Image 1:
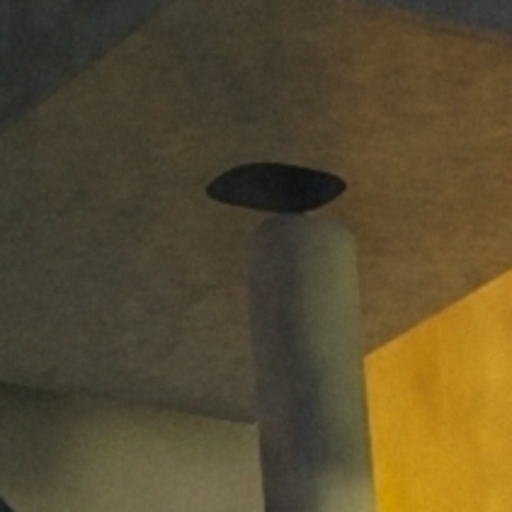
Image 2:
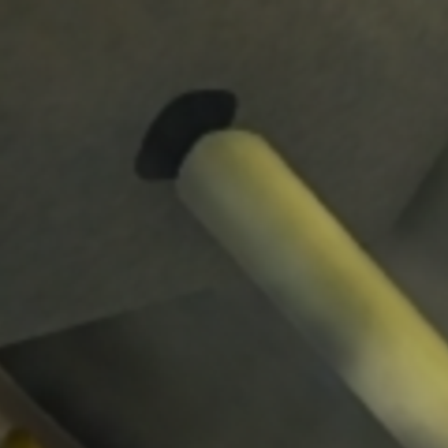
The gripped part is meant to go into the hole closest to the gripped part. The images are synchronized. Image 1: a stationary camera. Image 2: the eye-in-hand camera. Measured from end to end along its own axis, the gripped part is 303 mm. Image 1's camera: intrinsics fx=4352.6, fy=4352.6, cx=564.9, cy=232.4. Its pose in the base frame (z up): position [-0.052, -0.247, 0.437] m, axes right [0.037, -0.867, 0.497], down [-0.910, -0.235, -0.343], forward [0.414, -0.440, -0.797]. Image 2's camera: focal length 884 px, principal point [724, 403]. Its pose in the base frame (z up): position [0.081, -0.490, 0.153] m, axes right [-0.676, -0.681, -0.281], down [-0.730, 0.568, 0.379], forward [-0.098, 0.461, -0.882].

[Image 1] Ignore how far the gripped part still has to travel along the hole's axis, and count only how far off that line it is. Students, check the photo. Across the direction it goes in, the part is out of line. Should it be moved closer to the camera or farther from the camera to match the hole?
Farther

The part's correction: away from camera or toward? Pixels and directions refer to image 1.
Away from the camera.

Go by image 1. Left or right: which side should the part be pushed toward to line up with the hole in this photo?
left

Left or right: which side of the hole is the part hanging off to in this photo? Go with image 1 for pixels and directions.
right

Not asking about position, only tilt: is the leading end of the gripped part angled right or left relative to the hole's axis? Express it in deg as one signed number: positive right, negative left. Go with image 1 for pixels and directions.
-3

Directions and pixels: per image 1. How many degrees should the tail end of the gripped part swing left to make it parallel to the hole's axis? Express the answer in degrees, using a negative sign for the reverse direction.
3

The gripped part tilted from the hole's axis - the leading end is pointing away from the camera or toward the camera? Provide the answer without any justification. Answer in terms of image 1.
away

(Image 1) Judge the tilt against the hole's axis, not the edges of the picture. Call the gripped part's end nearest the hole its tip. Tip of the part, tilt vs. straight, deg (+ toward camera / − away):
-7°
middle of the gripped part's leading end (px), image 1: [297, 233]
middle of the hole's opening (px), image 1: [275, 188]
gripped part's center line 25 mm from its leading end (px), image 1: [315, 451]
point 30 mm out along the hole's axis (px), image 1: [281, 464]
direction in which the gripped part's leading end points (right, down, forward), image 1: [-0.10, -0.87, 0.48]
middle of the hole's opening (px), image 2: [187, 135]
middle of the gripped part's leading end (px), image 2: [214, 160]
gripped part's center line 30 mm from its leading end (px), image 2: [386, 349]
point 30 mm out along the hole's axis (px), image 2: [380, 309]
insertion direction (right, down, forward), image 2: [-0.74, -0.68, -0.06]
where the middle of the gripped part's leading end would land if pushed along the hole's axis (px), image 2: [178, 128]
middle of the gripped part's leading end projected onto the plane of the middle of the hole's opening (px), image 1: [296, 184]
